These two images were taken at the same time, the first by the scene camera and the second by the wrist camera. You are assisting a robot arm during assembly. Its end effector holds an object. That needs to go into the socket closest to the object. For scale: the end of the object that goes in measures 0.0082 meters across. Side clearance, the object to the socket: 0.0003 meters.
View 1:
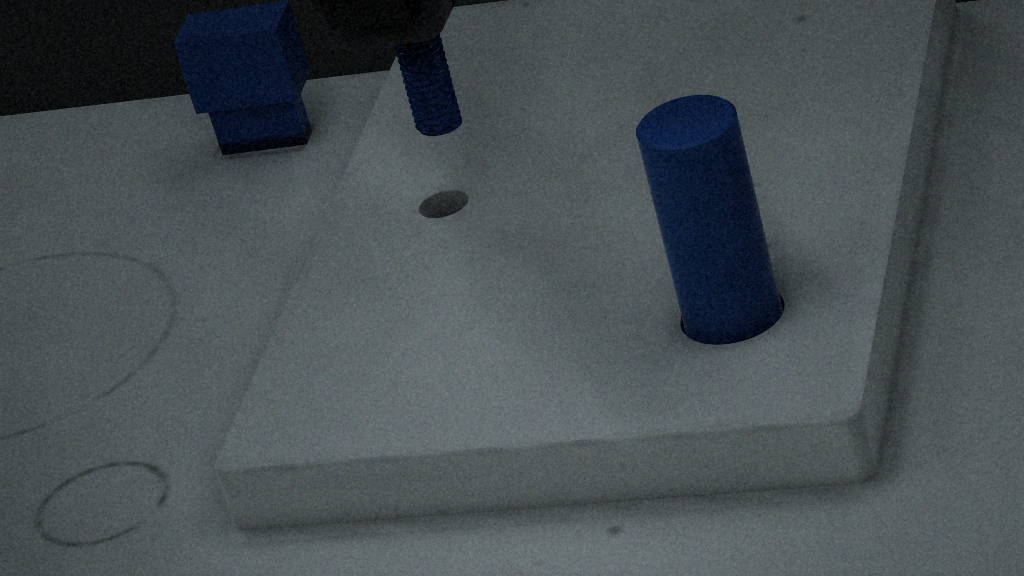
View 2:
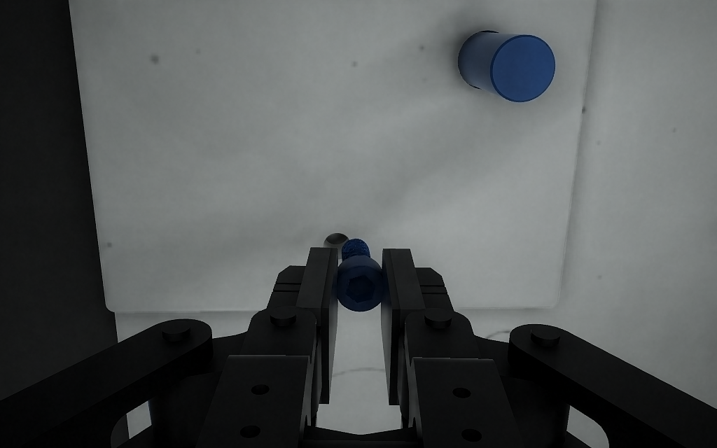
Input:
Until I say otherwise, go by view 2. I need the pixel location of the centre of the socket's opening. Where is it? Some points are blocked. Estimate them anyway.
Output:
(337, 246)

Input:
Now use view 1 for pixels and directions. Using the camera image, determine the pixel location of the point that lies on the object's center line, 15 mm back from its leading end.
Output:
(418, 49)

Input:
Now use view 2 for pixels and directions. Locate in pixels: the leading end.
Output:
(355, 251)

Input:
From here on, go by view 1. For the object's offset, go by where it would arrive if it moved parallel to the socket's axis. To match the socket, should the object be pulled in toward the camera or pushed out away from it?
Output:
Pushed out

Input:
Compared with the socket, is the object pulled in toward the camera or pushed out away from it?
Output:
Pulled in

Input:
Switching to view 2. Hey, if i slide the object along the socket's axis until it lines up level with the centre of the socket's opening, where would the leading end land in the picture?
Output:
(352, 231)

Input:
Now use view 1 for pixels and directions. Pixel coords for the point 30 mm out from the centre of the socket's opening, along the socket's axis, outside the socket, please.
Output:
(400, 56)

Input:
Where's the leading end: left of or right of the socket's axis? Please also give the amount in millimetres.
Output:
right, 3 mm

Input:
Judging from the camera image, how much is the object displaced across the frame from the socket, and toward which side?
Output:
3 mm toward the right

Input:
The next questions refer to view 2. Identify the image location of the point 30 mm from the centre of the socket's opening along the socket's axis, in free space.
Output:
(339, 283)

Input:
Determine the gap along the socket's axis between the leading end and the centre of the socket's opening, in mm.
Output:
19 mm

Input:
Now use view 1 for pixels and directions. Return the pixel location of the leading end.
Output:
(439, 125)

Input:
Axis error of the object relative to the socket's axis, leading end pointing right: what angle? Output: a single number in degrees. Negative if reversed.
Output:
-1

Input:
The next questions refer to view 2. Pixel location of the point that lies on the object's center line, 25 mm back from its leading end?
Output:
(360, 285)

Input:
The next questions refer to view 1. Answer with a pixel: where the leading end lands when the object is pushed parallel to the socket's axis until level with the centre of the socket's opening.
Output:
(465, 215)

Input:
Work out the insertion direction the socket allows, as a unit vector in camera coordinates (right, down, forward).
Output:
[0.24, 0.83, 0.51]

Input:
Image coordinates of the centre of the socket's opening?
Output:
(443, 203)

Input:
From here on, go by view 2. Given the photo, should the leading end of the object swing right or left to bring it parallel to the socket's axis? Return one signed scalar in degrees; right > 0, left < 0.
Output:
0

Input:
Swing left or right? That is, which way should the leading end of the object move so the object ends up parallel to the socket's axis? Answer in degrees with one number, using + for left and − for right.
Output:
0
